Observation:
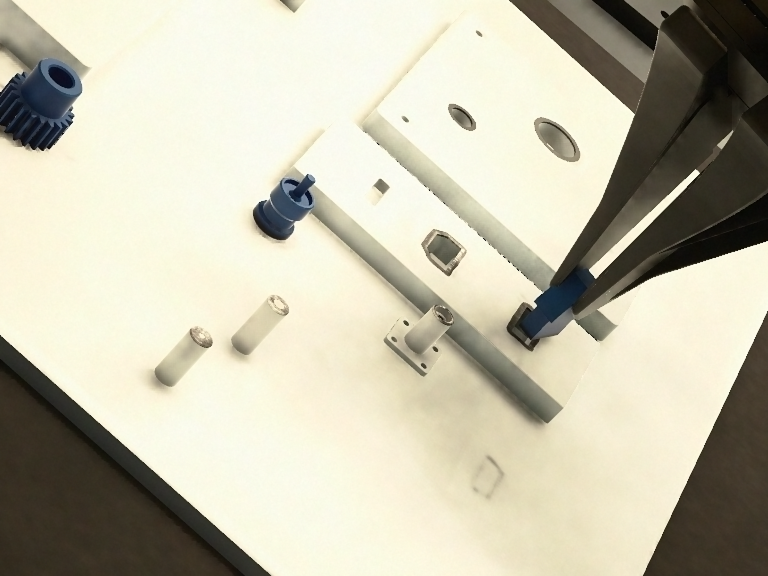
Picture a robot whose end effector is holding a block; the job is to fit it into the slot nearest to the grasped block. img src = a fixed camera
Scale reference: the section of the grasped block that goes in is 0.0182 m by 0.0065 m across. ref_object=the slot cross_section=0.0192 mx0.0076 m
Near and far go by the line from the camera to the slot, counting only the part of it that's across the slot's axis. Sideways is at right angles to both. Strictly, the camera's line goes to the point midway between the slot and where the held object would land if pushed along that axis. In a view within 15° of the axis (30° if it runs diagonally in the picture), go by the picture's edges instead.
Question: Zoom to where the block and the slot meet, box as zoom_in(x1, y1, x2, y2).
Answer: zoom_in(500, 260, 620, 380)
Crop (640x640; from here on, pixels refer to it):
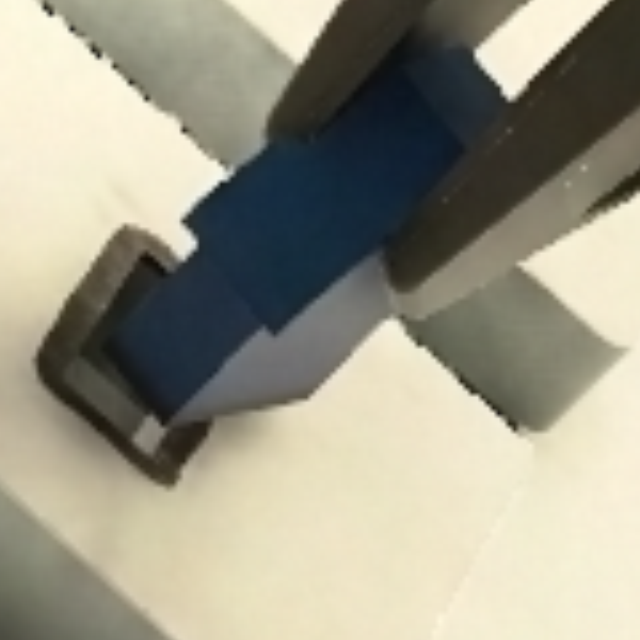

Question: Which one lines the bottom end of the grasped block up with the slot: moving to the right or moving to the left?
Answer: left

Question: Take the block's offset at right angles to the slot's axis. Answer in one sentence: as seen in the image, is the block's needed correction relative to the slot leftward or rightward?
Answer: Its needed correction is leftward.

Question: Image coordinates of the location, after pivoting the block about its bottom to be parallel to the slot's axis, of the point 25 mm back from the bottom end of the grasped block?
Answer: (459, 117)

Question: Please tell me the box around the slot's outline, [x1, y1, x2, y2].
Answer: [59, 248, 234, 460]

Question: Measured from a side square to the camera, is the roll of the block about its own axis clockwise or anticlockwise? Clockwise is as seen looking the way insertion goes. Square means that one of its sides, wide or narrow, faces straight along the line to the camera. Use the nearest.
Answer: clockwise

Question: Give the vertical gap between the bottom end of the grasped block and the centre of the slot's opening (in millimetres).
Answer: 2 mm

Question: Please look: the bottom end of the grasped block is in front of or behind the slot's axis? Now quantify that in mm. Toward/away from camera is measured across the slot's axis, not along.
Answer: in front, 1 mm

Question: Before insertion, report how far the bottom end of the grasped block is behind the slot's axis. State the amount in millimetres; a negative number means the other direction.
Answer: -1

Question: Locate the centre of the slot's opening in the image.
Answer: (147, 353)

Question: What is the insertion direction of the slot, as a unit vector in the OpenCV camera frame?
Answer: [-0.59, 0.63, 0.51]

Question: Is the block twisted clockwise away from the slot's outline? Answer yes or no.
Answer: Yes

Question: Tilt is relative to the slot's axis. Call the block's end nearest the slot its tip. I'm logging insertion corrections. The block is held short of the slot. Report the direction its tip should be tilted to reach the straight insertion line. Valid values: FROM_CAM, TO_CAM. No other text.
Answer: FROM_CAM

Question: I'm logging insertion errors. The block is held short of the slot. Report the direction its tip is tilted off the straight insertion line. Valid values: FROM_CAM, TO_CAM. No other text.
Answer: TO_CAM

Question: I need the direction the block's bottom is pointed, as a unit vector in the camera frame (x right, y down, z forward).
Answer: [-0.61, 0.66, 0.44]

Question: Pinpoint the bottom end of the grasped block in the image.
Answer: (203, 374)

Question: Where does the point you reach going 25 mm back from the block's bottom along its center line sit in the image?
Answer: (465, 105)

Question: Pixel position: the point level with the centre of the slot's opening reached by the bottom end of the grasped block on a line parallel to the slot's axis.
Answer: (180, 396)

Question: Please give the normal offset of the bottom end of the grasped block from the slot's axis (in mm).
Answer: 3 mm
